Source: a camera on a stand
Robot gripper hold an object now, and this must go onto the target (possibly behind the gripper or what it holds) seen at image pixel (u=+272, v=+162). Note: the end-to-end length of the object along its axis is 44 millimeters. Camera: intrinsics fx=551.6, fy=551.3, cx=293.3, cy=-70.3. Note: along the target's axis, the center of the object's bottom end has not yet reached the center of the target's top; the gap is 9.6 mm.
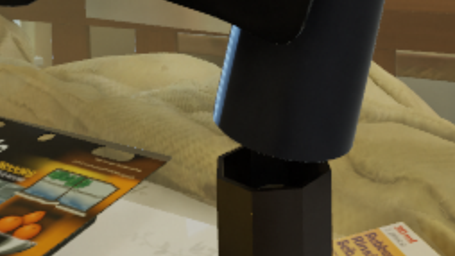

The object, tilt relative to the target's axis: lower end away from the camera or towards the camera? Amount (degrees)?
away, 3°
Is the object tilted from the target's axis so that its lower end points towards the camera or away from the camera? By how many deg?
away, 3°
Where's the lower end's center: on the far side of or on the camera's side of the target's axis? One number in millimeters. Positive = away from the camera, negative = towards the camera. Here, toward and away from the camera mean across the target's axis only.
-1
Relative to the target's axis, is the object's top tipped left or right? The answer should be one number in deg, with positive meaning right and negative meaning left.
13
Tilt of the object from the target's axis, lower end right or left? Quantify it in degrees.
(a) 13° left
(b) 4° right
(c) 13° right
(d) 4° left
a
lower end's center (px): (283, 124)
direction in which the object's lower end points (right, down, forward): [-0.21, 0.98, 0.06]
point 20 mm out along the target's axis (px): (270, 81)
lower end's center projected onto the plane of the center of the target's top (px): (283, 164)
